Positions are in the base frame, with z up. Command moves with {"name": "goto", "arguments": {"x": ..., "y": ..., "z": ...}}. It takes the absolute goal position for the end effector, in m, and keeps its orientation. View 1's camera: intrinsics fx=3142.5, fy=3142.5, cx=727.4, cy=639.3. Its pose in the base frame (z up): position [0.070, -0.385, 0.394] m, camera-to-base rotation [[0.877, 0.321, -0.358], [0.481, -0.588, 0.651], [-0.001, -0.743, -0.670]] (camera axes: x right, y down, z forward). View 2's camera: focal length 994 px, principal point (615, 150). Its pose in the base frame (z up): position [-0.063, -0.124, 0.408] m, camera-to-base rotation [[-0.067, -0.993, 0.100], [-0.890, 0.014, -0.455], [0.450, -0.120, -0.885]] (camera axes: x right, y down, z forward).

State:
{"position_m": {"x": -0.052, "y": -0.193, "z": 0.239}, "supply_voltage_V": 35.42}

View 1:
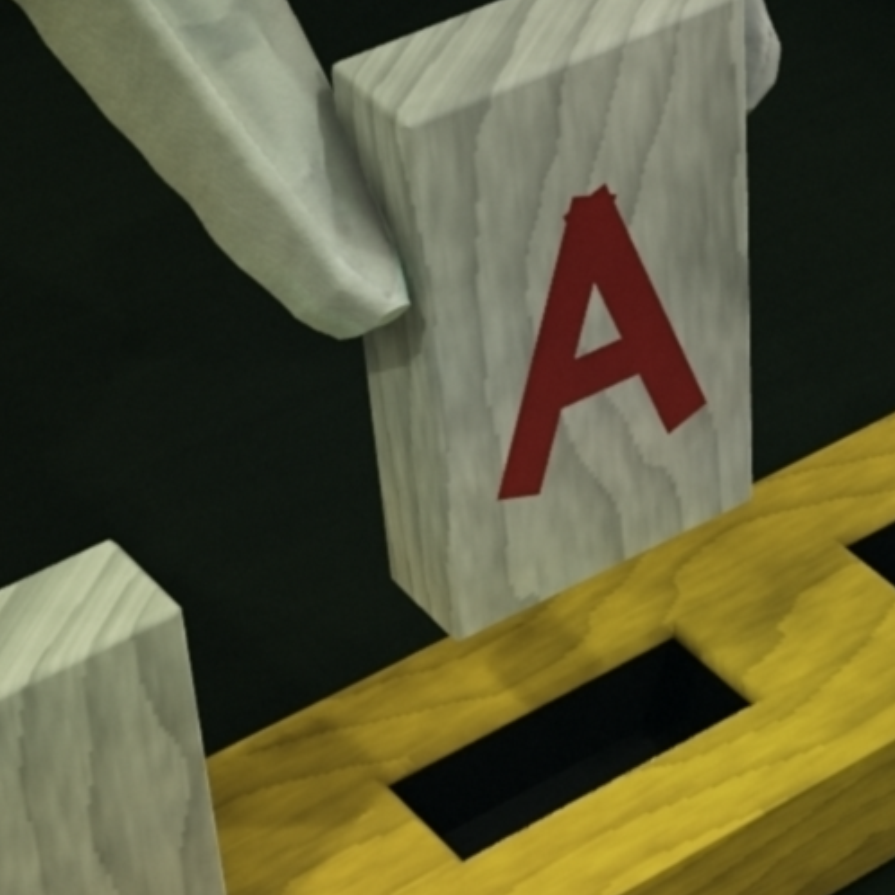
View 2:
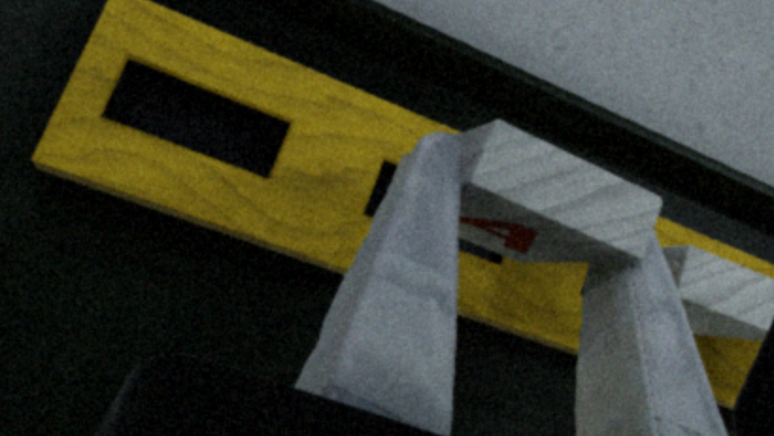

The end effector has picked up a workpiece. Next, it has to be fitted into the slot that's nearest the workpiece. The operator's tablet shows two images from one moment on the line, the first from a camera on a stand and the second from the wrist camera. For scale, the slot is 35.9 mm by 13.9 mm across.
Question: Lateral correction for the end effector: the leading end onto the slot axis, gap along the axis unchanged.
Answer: {"name": "goto", "arguments": {"x": -0.052, "y": -0.196, "z": 0.239}}
